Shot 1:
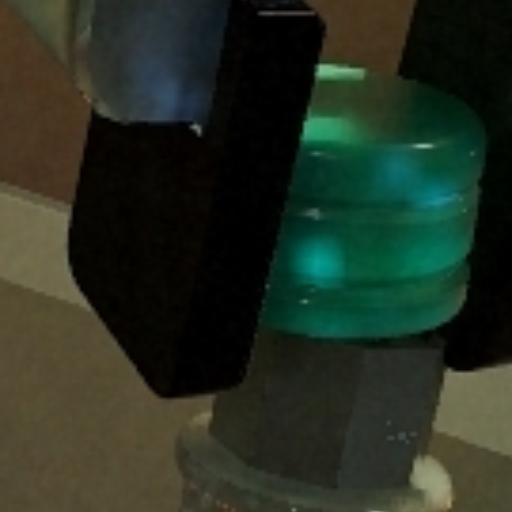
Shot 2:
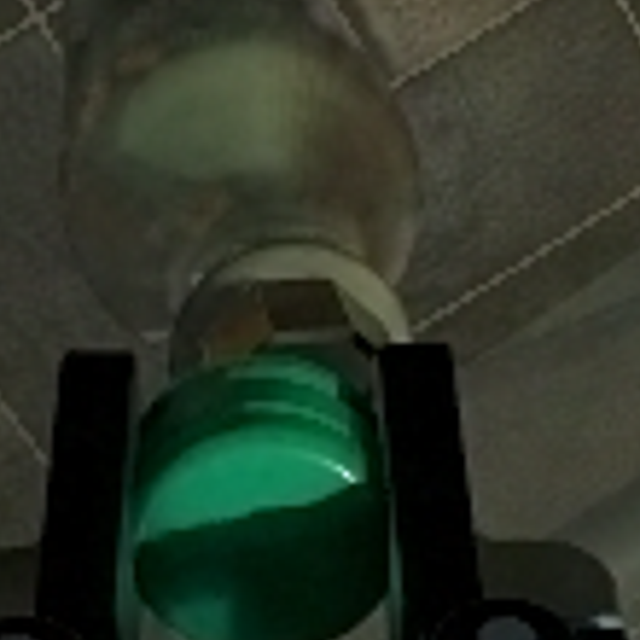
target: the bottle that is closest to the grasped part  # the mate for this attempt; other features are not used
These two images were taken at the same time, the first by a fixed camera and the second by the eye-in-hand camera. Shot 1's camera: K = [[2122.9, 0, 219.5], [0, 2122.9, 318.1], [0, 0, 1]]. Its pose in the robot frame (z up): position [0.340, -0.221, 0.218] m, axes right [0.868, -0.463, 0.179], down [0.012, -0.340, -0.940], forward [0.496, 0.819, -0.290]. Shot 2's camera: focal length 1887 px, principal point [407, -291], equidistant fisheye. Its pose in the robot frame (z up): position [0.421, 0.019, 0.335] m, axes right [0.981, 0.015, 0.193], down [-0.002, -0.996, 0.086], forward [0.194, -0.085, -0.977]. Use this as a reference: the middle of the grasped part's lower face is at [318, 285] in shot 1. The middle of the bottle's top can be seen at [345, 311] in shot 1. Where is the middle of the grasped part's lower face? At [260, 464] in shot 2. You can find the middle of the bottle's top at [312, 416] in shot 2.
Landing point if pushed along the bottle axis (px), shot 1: [310, 323]
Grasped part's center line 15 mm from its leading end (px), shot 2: [263, 544]
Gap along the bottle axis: 3.6 mm
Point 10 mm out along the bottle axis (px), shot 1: [367, 207]
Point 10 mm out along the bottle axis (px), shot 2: [328, 461]

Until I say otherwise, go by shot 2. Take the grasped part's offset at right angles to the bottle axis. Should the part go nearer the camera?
Yes
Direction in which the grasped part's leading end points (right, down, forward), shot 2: [-0.09, -0.12, 0.99]
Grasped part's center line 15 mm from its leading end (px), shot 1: [339, 123]
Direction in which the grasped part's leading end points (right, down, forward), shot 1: [-0.11, 0.92, 0.37]

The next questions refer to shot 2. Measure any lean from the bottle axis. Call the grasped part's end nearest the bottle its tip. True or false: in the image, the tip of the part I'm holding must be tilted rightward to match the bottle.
False
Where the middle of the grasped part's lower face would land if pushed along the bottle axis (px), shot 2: [255, 448]
